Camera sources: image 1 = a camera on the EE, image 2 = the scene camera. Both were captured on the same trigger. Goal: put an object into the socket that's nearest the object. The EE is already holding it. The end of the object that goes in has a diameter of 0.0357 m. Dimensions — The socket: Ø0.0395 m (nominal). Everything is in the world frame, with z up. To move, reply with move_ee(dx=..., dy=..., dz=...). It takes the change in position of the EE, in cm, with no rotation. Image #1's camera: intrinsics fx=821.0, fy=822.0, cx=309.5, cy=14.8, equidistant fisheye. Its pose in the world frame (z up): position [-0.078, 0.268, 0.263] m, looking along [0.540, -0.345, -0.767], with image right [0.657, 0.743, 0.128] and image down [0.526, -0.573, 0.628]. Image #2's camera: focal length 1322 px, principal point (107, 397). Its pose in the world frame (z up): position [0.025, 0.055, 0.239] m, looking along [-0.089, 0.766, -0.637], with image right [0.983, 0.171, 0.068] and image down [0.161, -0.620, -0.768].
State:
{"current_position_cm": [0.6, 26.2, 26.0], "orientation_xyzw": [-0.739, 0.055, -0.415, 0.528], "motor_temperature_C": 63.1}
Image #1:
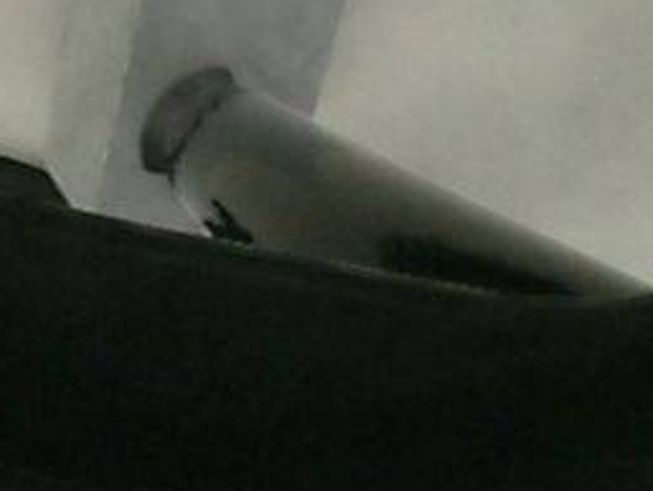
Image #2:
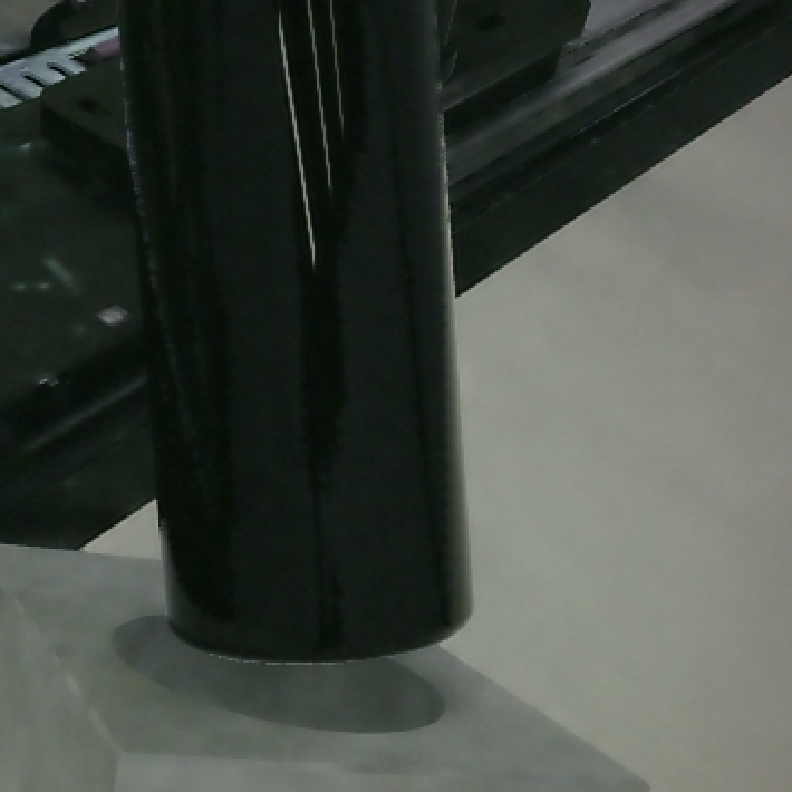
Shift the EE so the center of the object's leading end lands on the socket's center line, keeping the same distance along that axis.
move_ee(dx=-0.4, dy=0.0, dz=0.0)

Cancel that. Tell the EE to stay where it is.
move_ee(dx=0.0, dy=0.0, dz=0.0)
